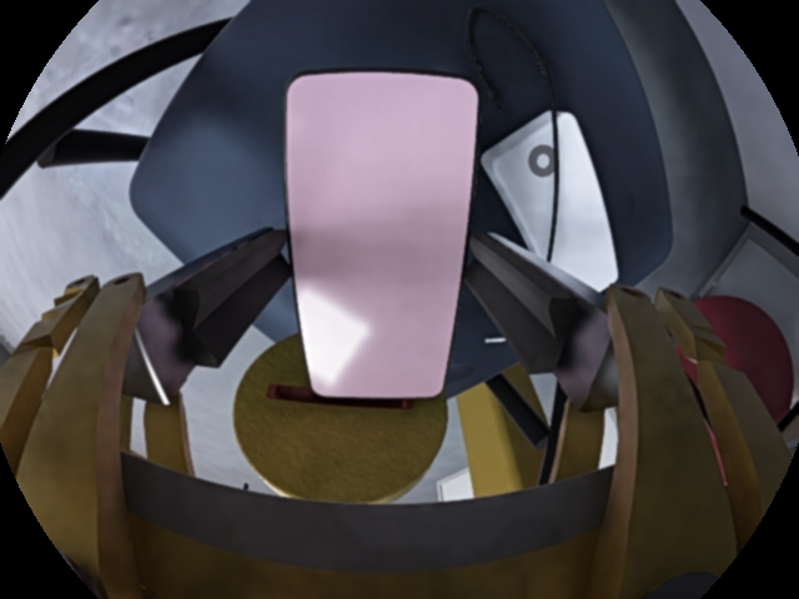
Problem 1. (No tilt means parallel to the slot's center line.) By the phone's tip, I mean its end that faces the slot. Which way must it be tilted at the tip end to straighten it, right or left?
left

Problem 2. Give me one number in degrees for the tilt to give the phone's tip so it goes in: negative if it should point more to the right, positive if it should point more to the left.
+3°

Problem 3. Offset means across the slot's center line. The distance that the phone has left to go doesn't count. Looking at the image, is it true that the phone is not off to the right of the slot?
No

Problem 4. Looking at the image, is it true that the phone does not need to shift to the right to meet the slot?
Yes

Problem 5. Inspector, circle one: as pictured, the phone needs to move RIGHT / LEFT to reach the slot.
Left

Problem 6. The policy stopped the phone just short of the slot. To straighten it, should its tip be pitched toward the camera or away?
Its tip should be pitched away from the camera.

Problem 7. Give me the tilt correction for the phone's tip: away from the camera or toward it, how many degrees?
Away from the camera, 9°
